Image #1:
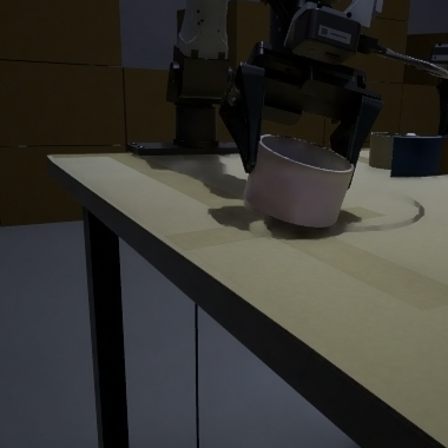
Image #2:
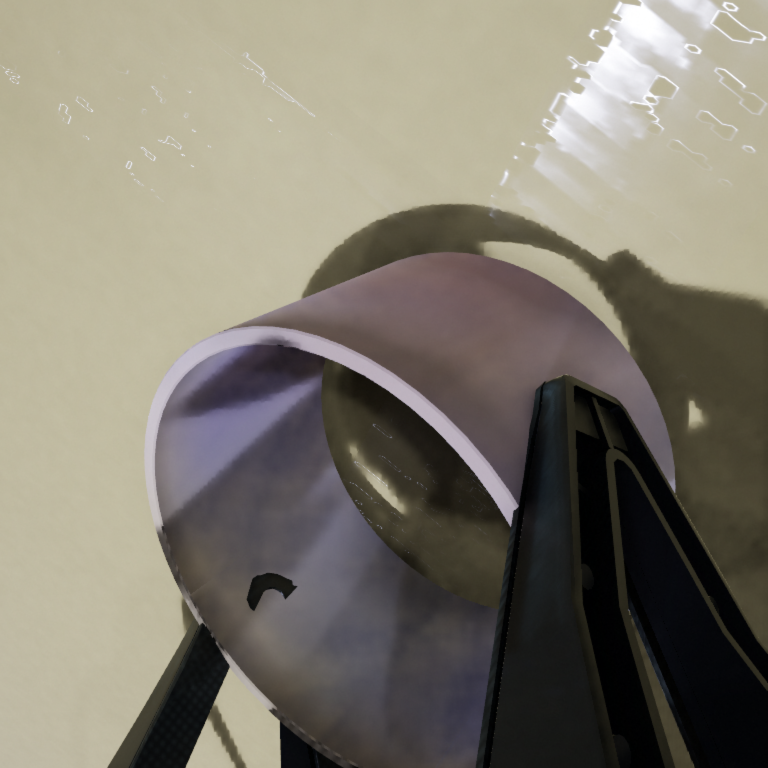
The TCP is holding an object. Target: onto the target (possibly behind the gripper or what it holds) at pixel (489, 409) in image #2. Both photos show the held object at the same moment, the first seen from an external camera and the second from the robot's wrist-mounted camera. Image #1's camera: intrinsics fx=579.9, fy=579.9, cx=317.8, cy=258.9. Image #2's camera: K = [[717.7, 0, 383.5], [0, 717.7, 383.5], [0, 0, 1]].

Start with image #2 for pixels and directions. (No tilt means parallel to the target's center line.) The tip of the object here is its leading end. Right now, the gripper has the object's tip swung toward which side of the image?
Right

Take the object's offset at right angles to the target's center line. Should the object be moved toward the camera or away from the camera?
toward the camera
